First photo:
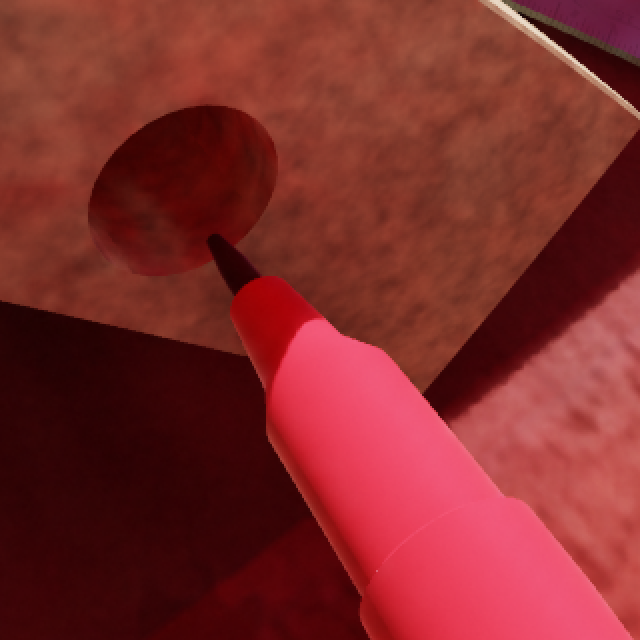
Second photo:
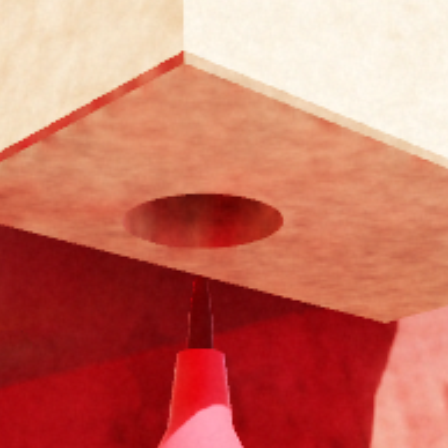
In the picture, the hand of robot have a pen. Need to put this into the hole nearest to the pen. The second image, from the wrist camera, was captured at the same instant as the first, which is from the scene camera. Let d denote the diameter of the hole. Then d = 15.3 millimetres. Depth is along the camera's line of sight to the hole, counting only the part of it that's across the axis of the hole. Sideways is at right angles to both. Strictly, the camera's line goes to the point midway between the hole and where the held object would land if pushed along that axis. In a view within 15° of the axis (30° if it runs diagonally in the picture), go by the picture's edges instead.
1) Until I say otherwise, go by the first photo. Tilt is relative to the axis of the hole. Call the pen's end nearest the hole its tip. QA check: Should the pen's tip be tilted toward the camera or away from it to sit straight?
The tip should be tilted 3° toward the camera.

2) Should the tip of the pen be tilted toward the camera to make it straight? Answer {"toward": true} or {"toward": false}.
{"toward": true}
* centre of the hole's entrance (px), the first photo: x=185, y=194
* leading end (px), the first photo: x=211, y=236
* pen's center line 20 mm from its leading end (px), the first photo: x=348, y=424
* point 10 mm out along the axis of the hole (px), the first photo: x=245, y=277
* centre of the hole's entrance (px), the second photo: x=202, y=222
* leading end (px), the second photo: x=200, y=274
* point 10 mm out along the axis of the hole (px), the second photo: x=204, y=325
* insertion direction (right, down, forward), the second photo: [-0.01, -0.99, 0.12]
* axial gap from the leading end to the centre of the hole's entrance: 5.1 mm
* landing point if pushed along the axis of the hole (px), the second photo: x=200, y=222
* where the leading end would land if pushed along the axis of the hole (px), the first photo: x=182, y=196

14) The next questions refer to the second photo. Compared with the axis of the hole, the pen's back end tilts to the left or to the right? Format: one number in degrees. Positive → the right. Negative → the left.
-1

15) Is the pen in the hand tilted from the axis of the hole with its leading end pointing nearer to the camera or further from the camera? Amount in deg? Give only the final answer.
3° further

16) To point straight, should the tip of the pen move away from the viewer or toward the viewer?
toward

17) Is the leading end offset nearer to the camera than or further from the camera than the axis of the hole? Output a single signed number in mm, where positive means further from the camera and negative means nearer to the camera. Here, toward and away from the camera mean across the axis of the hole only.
0.1
